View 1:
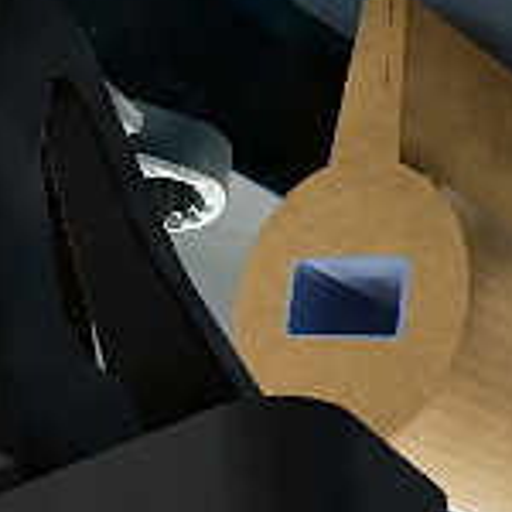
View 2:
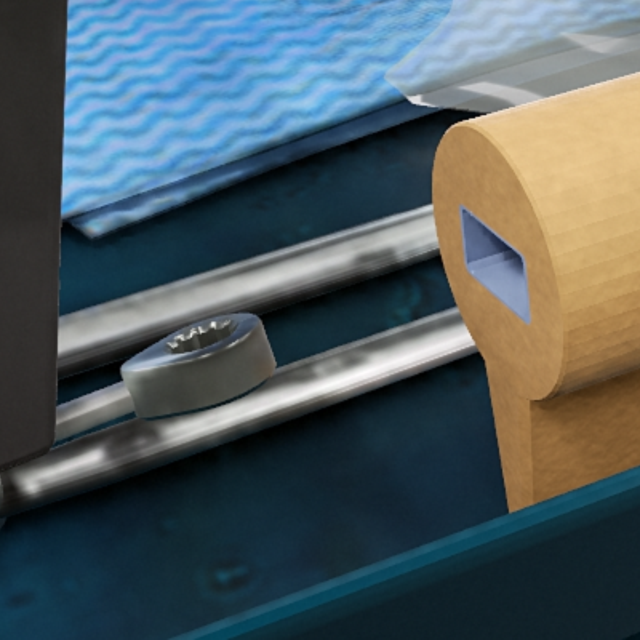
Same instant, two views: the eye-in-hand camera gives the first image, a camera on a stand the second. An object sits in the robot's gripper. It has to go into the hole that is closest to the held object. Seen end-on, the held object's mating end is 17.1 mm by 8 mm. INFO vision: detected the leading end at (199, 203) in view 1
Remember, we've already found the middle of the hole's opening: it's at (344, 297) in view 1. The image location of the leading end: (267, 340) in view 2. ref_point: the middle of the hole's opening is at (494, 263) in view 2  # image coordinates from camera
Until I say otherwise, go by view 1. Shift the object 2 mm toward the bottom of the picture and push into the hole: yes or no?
No. Tilt the object's rear end 9 degrees toward the bottom of the picture and 2 degrees to the far side, pivoting on its leading end. Turn it 14 degrees clockwise, as seen from its rear end. Then make that move, and push it straight in.
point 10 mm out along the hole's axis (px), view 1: (304, 276)
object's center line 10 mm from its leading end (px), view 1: (158, 166)
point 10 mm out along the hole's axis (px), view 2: (433, 282)
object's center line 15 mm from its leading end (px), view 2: (167, 379)
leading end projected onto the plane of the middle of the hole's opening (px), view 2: (491, 270)
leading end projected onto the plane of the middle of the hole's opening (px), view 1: (353, 284)
